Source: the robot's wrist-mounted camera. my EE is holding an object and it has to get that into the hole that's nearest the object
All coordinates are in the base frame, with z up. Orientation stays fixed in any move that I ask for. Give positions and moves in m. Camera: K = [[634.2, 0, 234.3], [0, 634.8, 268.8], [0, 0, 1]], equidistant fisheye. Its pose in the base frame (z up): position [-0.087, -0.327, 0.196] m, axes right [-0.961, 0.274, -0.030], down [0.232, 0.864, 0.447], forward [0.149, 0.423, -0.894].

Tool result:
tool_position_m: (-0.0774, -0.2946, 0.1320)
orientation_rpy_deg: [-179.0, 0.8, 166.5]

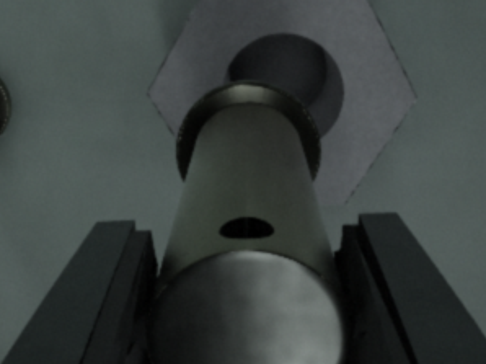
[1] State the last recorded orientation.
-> [-179.0, 0.8, 166.5]
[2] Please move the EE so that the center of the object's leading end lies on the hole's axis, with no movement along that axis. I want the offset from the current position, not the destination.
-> (-0.0088, -0.0027, 0.0000)
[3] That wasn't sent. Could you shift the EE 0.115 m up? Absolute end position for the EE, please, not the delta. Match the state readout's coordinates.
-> (-0.0774, -0.2946, 0.2470)
